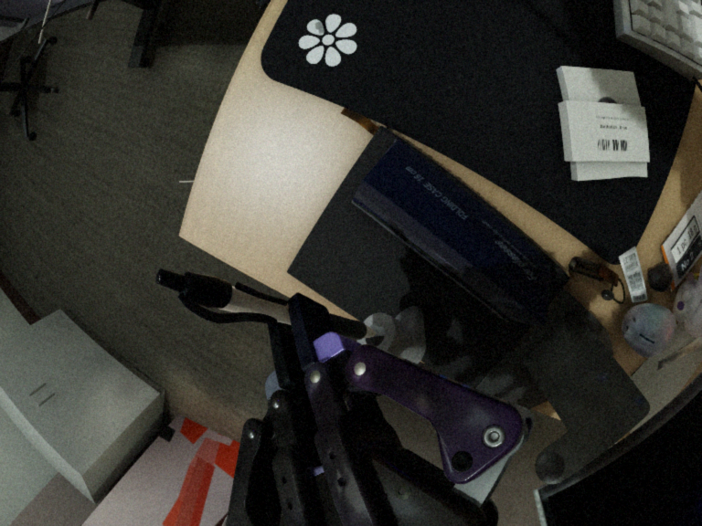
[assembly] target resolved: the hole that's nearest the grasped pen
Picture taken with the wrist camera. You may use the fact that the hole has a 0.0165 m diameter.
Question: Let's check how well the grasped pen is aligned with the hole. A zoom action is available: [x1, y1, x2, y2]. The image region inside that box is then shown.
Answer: [320, 290, 420, 390]
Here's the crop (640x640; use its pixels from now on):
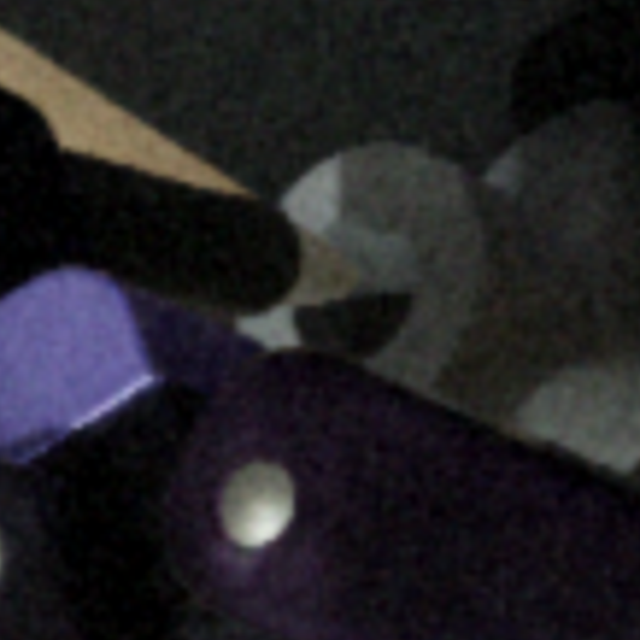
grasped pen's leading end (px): (343, 278)
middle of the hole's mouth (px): (353, 287)
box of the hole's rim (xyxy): [290, 209, 418, 365]
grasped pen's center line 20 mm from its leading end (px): (238, 255)
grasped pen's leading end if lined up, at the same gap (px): (339, 281)

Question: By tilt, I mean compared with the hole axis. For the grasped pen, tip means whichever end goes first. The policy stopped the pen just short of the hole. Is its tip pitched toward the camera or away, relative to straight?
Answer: Its tip is pitched away from the camera.

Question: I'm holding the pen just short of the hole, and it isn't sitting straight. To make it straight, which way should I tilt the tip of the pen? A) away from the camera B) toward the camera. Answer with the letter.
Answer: B

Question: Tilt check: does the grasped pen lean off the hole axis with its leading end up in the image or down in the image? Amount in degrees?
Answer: 5.5° up

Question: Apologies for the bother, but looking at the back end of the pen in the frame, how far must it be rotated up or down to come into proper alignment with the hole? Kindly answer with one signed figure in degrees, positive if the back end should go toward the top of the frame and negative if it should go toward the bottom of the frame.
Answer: +5.5°
